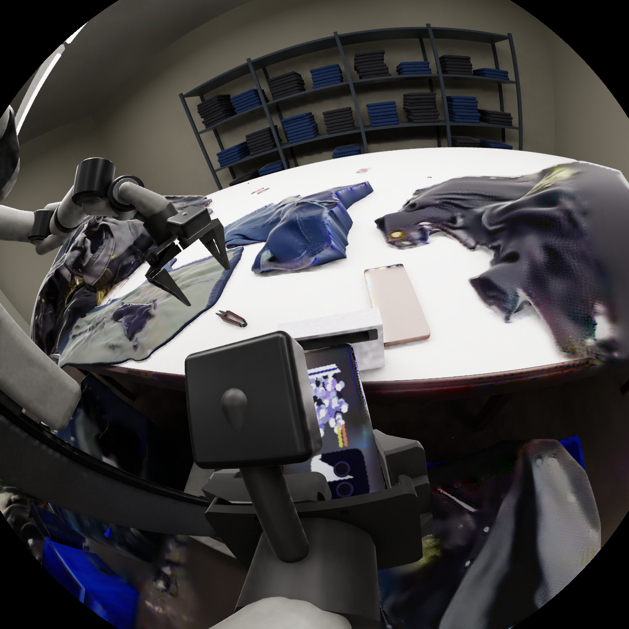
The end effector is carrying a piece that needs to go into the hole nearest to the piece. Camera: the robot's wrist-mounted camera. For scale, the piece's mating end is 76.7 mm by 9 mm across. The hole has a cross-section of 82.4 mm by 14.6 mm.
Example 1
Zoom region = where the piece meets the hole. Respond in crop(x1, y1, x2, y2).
crop(170, 290, 410, 530)
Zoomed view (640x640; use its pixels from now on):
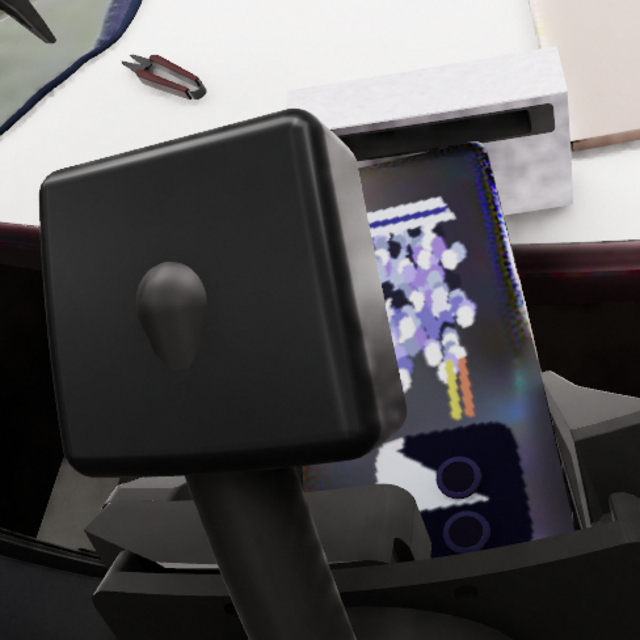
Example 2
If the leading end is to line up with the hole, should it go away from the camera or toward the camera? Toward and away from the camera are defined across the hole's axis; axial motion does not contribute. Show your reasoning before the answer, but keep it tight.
Leading end at x=391, y=166, hole at x=426, y=137
Gap along the axis ≈ 6.3 mm
Pushed straight in, it lands at x=391, y=153
Its miss has a component of 15.8 px away from the camera
Scale that way ≈ 1.55 px/mm
Offset = 15.8 / 1.55 = 10.2 mm
=> Toward
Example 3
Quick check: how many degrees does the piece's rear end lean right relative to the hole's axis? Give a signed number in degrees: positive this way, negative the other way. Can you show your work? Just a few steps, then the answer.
Leading end at x=391, y=166
50 mm back along its center line: x=404, y=272
If it were straight, that would be at x=391, y=277
The difference has a component of 13.6 px right
At about 2.83 px/mm, that's 13.6 / 2.83 = 4.8 mm
Its rear end leans asin(4.8 / 50) = 6° that way, so its leading end points left
=> 6
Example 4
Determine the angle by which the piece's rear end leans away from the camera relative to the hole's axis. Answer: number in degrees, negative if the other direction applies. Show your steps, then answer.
Leading end at x=391, y=166
50 mm back along its center line: x=404, y=272
If it were straight, that would be at x=391, y=277
The difference has a component of 4.7 px toward the camera
At about 1.28 px/mm, that's 4.7 / 1.28 = 3.7 mm
Its rear end leans asin(3.7 / 50) = 4° that way, so its leading end points away from the camera
=> -4
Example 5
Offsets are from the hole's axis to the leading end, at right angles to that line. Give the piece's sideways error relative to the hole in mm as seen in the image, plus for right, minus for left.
-14.0 mm
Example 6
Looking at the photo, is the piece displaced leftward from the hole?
Yes
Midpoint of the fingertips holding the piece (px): x=421, y=416
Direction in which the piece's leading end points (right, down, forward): [-0.08, -0.65, 0.76]
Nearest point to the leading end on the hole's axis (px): x=427, y=150
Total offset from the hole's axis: 17.3 mm
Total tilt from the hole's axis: 7°
